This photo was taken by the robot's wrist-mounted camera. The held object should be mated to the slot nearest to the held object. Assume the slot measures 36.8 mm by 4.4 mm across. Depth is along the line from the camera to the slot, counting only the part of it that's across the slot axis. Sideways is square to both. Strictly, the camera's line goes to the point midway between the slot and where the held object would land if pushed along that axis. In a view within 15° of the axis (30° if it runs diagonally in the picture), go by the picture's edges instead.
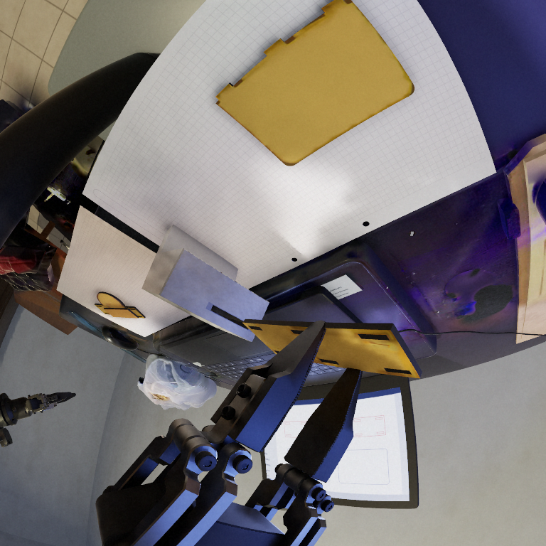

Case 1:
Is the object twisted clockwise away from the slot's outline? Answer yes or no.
Yes
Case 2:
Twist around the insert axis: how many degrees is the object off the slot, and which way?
17°, clockwise
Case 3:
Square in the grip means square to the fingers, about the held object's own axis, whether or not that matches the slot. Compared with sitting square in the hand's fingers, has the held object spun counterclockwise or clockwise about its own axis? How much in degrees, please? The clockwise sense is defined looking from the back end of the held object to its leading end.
Clockwise, 1 degree
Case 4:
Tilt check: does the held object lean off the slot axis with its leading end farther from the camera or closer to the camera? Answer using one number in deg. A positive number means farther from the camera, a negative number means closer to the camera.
5
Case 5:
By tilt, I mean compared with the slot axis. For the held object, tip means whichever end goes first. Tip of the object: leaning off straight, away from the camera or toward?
Away
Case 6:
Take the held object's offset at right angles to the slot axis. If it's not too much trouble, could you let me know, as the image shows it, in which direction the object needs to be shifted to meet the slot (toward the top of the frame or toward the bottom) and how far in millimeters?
Toward the top of the frame, 7 mm
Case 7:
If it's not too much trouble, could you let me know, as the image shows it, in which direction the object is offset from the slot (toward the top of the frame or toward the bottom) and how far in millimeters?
Toward the bottom of the frame, 7 mm
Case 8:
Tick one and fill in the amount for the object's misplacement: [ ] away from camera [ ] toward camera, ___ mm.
Away from camera, 5 mm
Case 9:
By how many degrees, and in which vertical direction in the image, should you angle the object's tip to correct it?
6° up
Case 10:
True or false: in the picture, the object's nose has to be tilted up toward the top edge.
True
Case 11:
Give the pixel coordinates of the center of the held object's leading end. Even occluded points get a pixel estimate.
[261, 337]
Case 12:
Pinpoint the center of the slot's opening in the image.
[231, 318]
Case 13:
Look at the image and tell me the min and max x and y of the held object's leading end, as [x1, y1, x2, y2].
[242, 318, 279, 355]
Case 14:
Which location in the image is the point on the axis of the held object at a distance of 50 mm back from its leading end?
[315, 345]
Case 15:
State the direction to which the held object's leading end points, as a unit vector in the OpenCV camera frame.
[-0.58, 0.11, 0.81]
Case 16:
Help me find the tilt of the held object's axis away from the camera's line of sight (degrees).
33 degrees
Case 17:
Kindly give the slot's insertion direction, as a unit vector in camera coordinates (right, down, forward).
[-0.62, -0.01, 0.79]
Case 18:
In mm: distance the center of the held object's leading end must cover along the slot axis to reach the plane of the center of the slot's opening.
35 mm
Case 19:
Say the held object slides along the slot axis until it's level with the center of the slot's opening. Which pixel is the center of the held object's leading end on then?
[234, 328]
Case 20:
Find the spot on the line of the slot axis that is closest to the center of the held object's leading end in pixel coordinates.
[258, 326]
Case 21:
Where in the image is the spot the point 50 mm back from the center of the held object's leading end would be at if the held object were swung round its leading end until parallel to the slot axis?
[318, 356]
